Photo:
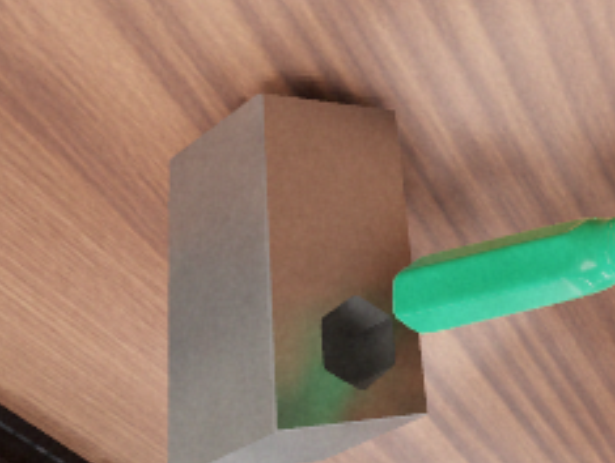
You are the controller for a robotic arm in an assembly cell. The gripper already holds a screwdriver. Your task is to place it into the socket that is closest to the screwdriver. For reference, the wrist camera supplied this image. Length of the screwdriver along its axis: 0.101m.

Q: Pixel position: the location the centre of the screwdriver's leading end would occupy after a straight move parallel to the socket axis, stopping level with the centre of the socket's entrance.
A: (390, 308)
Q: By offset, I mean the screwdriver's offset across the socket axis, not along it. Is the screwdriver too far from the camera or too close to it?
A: Too far from the camera, by 7.7 mm.
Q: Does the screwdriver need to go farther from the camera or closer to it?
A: Closer to the camera, by 7.7 mm.
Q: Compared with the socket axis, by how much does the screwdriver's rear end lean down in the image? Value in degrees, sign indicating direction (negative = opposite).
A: 9.2
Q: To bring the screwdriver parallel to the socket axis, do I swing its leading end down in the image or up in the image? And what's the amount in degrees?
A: Down, 9.2 degrees
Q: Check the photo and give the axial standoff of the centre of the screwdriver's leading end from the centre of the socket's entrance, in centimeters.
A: 0.55 cm
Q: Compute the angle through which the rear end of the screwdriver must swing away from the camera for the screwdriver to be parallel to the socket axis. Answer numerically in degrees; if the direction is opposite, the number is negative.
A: 1.4
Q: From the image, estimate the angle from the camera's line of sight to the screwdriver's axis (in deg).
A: 39.4 degrees
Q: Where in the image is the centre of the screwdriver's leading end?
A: (411, 297)
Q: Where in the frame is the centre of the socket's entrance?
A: (358, 341)
